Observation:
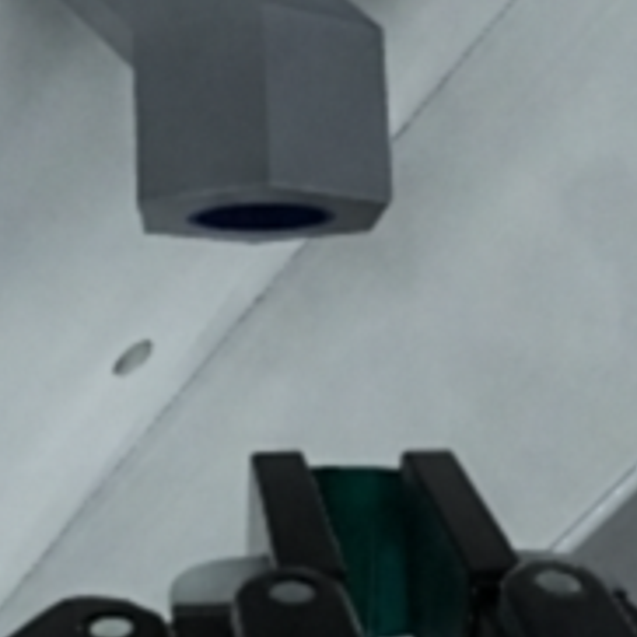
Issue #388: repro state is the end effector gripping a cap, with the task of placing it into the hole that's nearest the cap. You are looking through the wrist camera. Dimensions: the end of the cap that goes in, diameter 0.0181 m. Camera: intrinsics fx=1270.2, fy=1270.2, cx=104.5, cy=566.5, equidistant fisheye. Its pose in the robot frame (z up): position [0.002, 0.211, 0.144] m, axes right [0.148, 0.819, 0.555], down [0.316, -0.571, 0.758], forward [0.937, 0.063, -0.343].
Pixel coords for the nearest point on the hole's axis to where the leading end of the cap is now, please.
[267, 469]
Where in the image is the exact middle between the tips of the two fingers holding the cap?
[348, 519]
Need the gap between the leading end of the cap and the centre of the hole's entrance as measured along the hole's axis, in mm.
35.5 mm
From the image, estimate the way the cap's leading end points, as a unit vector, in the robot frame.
[-0.35, 0.58, -0.74]
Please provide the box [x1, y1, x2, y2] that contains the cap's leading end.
[295, 465, 406, 470]
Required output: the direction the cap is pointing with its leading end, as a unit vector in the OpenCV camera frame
[0.01, -1.00, -0.04]
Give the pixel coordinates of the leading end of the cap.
[351, 468]
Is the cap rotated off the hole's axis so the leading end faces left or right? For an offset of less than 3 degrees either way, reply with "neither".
neither
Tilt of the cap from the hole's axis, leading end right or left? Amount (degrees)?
right, 1.5 degrees
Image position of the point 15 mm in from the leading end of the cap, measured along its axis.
[349, 577]
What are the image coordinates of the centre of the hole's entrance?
[261, 218]
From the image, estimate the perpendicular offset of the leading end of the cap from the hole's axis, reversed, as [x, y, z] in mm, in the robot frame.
[2.7, -8.6, -7.8]
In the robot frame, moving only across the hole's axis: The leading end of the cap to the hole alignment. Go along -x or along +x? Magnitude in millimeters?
Hard to tell from this view: probably between 7.0 mm -x and 5.0 mm +x. A closer look or another angle would help.
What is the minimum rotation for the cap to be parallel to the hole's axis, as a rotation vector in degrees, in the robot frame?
[-1, 1, 1]
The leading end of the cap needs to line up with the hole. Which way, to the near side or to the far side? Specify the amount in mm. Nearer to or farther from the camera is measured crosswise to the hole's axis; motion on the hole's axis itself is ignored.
Can't tell exactly from this view: probably between 6.0 mm to the near side and 4.0 mm to the far side. I'd look again from closer, or from another side.
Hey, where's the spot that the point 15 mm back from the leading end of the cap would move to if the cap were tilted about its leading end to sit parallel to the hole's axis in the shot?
[352, 577]
